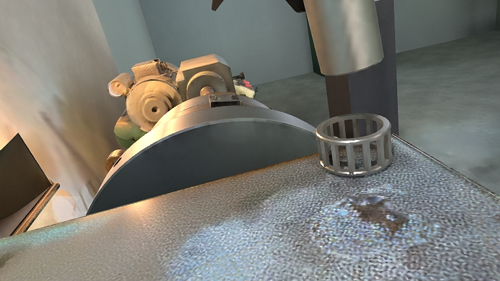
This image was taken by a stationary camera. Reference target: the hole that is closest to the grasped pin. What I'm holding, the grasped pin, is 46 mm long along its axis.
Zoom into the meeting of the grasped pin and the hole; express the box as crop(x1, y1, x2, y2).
crop(280, 0, 480, 200)
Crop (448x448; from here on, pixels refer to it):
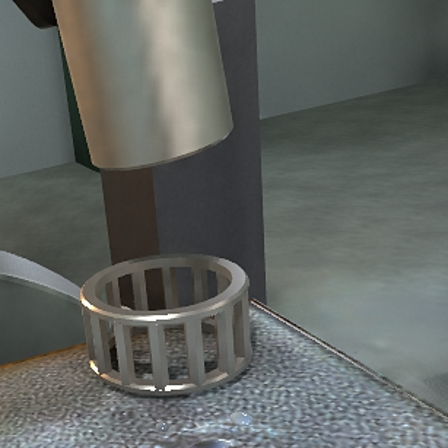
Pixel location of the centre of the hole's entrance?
[161, 282]
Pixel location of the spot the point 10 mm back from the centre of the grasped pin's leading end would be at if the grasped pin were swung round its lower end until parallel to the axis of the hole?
[154, 76]
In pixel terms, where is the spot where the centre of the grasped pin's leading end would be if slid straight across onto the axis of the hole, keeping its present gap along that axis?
[148, 152]
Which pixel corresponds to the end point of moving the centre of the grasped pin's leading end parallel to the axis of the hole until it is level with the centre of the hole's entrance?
[172, 276]
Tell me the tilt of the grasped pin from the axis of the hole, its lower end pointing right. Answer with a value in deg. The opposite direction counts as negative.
6
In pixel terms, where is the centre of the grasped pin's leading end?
[160, 147]
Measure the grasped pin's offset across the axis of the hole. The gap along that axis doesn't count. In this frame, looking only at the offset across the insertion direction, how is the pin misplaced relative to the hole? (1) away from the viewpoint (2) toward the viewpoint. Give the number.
1
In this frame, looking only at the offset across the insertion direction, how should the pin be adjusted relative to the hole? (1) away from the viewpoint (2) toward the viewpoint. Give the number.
2
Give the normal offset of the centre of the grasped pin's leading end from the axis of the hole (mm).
2.6
